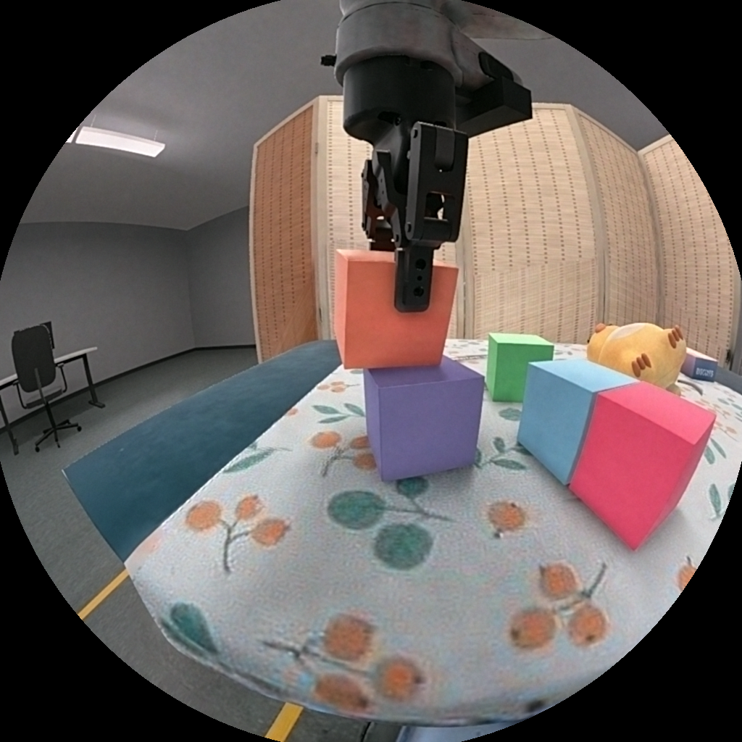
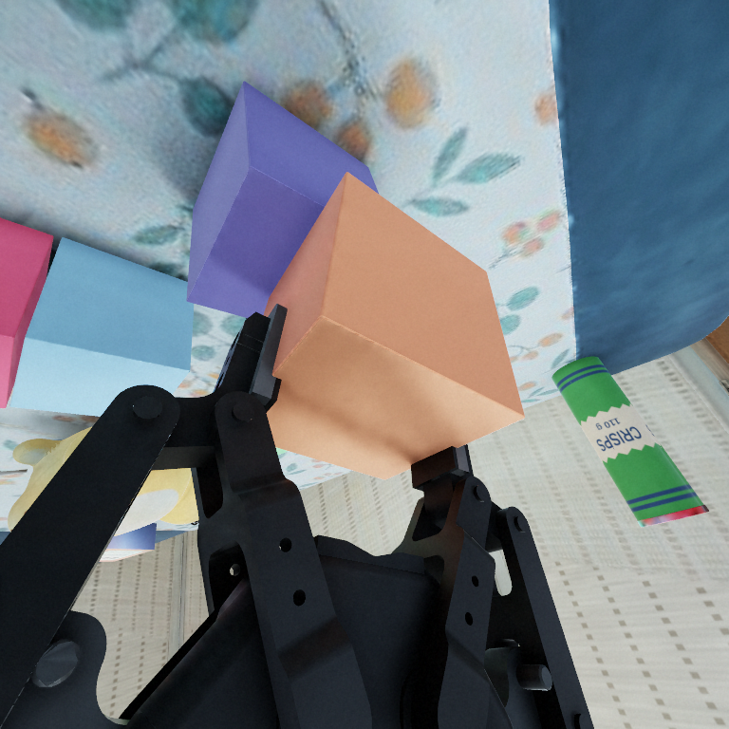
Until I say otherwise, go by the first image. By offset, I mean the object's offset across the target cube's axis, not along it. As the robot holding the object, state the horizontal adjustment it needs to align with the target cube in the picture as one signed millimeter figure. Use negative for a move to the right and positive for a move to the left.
-26.1 mm

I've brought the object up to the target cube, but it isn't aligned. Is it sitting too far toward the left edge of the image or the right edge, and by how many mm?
The left edge, 26.1 mm

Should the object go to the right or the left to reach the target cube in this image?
The right

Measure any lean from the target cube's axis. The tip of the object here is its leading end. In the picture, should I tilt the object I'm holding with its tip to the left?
No

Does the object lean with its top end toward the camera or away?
toward

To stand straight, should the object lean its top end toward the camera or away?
away

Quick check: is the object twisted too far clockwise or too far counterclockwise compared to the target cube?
counterclockwise

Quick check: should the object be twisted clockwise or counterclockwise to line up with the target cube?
clockwise

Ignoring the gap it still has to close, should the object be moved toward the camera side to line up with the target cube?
Yes

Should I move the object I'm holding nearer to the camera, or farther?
I should move it nearer.
